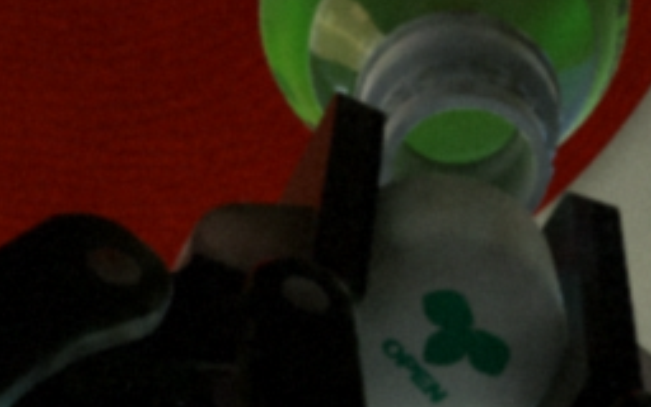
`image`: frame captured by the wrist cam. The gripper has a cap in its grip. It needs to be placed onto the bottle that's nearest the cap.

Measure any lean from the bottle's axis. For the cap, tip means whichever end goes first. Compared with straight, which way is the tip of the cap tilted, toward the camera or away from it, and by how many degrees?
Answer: Away from the camera, 3.0°
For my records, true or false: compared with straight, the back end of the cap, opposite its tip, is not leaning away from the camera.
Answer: True
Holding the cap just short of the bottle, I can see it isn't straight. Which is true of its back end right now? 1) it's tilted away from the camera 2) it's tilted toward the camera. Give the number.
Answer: 2
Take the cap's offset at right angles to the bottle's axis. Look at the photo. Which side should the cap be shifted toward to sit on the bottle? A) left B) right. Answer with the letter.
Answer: B
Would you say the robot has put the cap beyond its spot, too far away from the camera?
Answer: No
